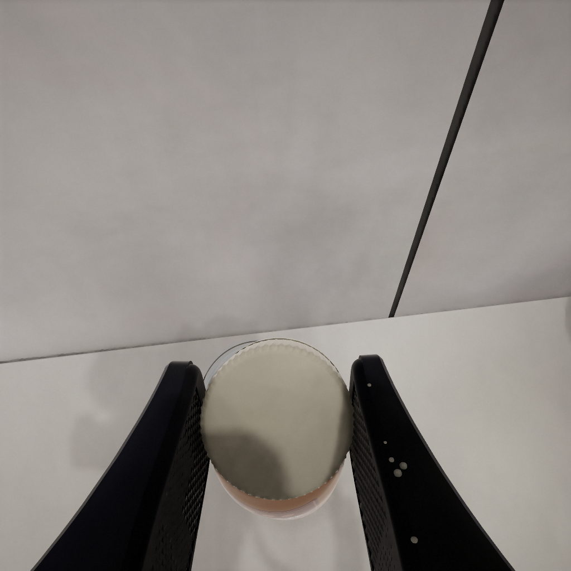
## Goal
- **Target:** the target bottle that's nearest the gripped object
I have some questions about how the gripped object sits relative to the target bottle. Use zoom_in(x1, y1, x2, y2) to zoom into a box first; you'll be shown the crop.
zoom_in(120, 281, 410, 571)
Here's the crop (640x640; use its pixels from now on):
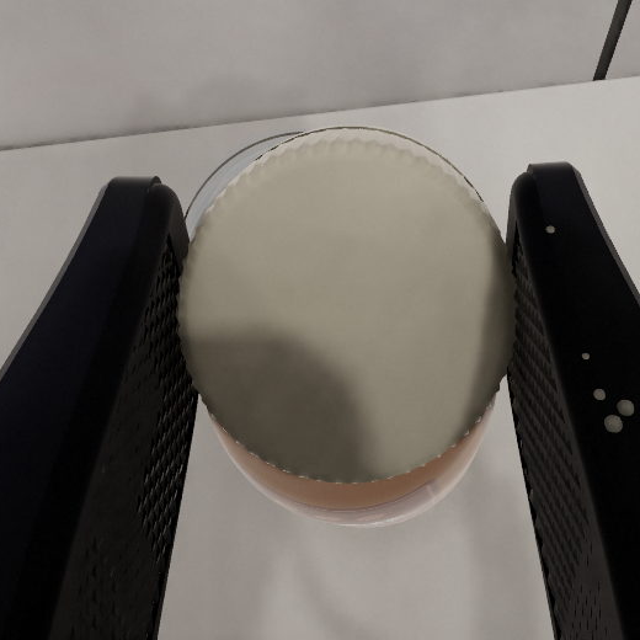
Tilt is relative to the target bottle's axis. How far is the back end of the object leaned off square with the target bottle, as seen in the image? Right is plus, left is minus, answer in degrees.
1.9°
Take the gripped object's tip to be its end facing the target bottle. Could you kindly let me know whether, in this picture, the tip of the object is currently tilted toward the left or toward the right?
The tip is tilted toward the left.
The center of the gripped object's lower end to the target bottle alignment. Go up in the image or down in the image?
Up
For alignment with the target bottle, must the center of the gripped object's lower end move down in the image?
No
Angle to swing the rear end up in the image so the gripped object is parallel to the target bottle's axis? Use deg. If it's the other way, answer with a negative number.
25.1
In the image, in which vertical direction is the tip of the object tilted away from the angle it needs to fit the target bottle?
Up
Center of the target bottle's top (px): [291, 229]
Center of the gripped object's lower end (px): [352, 275]
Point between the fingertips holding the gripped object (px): [345, 228]
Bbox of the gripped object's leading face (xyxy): [202, 124, 503, 428]
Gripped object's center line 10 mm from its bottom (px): [348, 298]
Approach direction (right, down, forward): [0.06, 0.46, 0.88]
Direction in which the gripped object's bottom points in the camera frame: [0.02, 0.04, 1.00]
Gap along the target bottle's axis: 9.2 mm
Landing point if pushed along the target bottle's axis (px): [358, 294]
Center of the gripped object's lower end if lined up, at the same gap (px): [280, 205]
